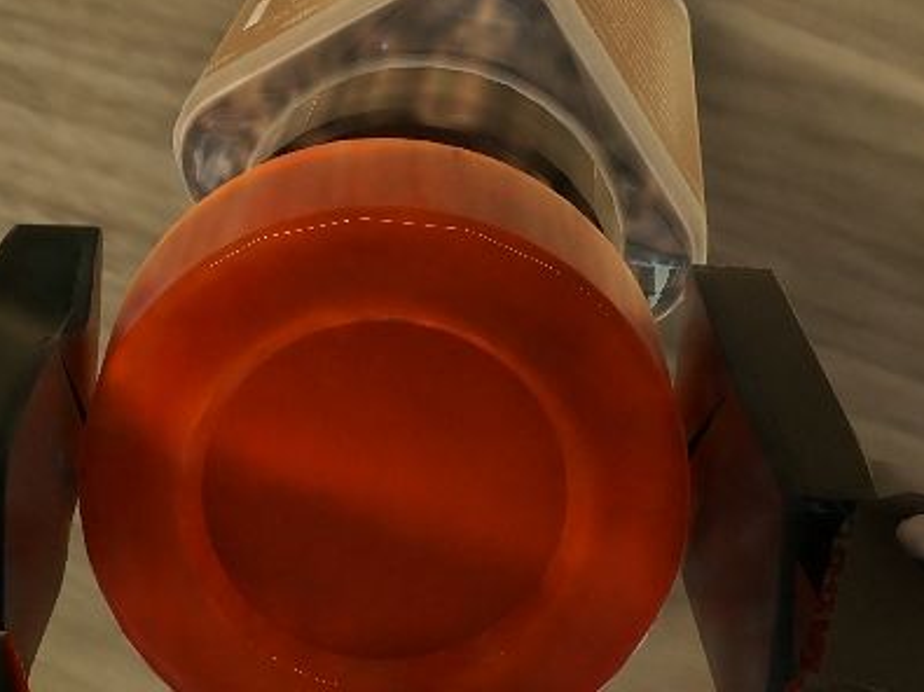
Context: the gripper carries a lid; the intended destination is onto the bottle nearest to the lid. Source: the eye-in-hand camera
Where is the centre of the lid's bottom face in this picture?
(383, 409)
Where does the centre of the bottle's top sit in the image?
(411, 303)
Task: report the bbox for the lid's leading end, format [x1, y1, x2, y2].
[104, 137, 668, 664]
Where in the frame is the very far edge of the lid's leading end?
(327, 659)
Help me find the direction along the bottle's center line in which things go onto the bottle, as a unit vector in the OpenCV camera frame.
[0.15, -0.30, 0.94]
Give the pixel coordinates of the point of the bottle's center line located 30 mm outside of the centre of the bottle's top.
(371, 476)
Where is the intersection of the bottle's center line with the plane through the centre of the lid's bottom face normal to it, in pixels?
(382, 429)
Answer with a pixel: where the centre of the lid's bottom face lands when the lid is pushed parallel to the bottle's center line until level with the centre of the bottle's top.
(413, 285)
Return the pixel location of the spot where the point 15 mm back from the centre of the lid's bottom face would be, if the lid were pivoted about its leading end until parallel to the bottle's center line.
(359, 510)
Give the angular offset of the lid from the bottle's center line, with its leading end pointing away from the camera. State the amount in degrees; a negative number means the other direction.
6
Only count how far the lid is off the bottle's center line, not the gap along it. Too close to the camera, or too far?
Too close.
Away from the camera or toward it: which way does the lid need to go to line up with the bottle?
away
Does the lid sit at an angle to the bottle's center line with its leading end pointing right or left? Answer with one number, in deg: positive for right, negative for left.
-5
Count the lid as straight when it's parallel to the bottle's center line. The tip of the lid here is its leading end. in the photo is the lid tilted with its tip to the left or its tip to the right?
left
